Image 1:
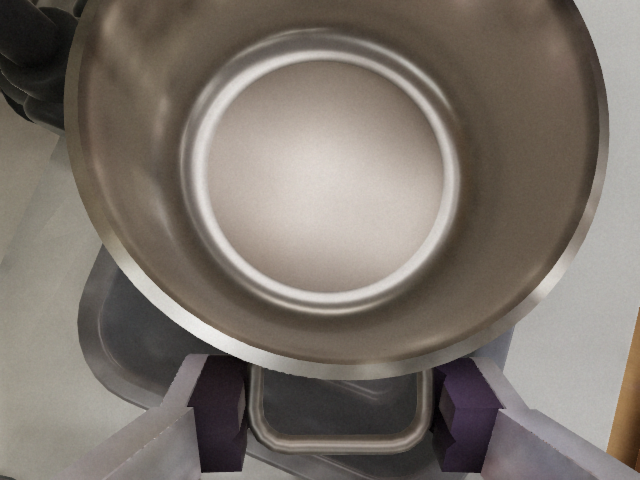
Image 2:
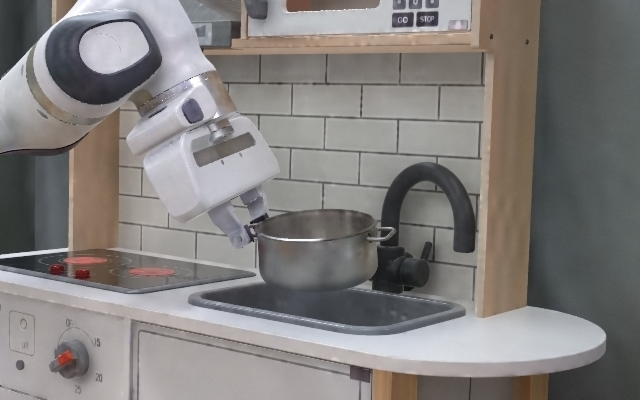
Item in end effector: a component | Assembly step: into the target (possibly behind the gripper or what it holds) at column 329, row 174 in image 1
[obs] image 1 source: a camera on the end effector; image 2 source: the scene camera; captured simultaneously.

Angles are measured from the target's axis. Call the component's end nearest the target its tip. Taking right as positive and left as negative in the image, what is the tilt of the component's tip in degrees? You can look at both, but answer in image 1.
-9.2°

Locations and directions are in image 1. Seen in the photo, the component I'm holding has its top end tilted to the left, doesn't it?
No

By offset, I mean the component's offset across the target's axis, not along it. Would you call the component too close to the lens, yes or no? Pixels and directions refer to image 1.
Yes

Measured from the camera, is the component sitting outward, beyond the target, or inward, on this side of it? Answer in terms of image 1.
Inward

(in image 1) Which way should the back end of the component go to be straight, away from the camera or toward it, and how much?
Away from the camera, 4.2 degrees.

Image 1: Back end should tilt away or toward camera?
away
